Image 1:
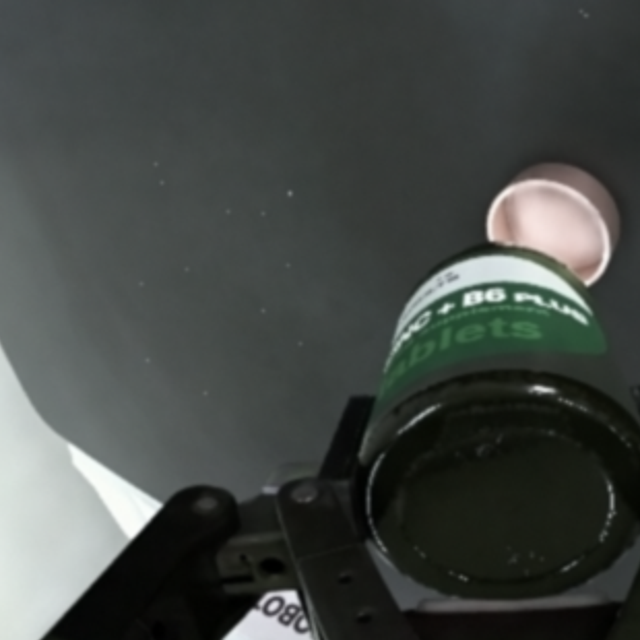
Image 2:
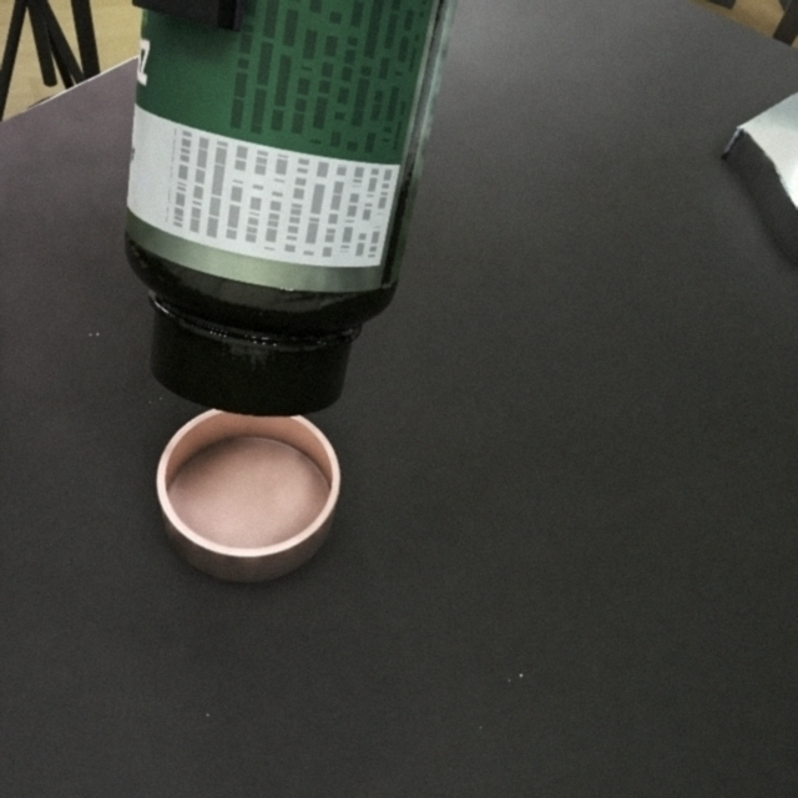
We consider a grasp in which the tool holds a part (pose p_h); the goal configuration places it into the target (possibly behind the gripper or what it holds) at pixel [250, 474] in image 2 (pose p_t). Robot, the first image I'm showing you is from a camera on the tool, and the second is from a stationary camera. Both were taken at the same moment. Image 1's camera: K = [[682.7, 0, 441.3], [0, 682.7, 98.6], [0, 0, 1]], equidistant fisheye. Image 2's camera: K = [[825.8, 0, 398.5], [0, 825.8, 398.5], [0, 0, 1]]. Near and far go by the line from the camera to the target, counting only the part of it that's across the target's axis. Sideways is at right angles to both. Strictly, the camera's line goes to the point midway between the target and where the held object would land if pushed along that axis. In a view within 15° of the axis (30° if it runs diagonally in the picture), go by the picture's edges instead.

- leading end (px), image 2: (248, 374)
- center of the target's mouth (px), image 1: (546, 239)
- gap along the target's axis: 47.3 mm
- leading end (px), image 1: (498, 304)
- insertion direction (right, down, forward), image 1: [0.47, -0.33, 0.82]
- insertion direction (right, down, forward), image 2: [-0.14, 0.61, 0.78]
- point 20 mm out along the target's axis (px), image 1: (528, 265)
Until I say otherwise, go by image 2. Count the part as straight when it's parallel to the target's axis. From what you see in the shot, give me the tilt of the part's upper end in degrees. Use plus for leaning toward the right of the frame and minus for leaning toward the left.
7.5°
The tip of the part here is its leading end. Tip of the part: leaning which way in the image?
Left
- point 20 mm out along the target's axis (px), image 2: (250, 435)
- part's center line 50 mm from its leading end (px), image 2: (277, 174)
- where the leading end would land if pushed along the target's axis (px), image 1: (545, 238)
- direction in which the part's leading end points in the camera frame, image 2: [-0.20, 0.90, 0.39]
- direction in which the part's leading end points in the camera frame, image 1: [0.06, -0.10, 0.99]
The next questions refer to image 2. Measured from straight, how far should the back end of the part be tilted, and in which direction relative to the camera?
27.8°, toward the camera
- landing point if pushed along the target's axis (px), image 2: (248, 475)
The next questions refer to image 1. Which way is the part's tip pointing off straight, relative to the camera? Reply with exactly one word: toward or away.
away
